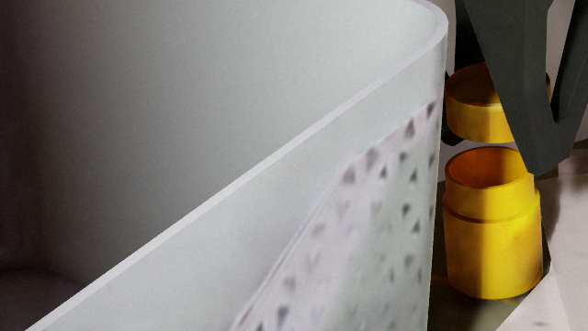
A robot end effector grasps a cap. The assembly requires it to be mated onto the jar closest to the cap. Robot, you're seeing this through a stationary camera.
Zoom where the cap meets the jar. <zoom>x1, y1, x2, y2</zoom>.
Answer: <zoom>358, 20, 588, 250</zoom>
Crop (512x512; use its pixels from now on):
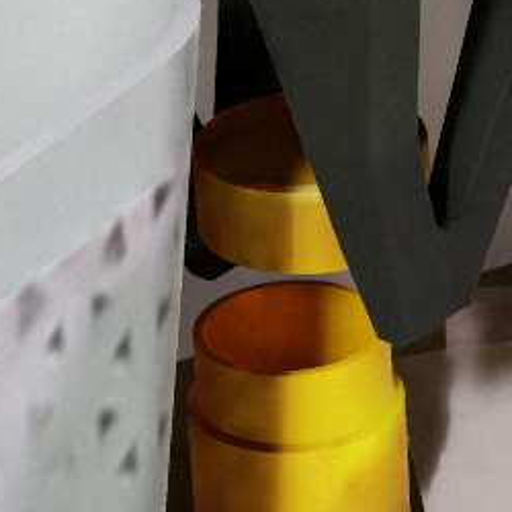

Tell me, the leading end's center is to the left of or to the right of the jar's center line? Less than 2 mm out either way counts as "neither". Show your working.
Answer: Leading end at [314, 217], jar at [290, 326]
Gap along the axis ≈ 15.2 mm
Pushed straight on, it lands at [320, 325]
Its miss has a component of 30.3 px to the right
Scale that way ≈ 8.08 px/mm
Offset = 30.3 / 8.08 = 3.8 mm
Final answer: Right

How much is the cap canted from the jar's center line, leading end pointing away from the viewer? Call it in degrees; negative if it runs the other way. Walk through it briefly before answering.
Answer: If it were straight, the cap would be seen about 63° from end-on
It's seen about 62° from end-on
Its tail end leans 63 - 62 = 1° toward the viewer, so its leading end points away from the viewer
Final answer: 1
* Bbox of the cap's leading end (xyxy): [198, 165, 431, 274]
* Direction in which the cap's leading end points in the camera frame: [0.13, 0.87, 0.48]
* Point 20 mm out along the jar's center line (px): [281, 184]
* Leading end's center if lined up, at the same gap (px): [283, 219]
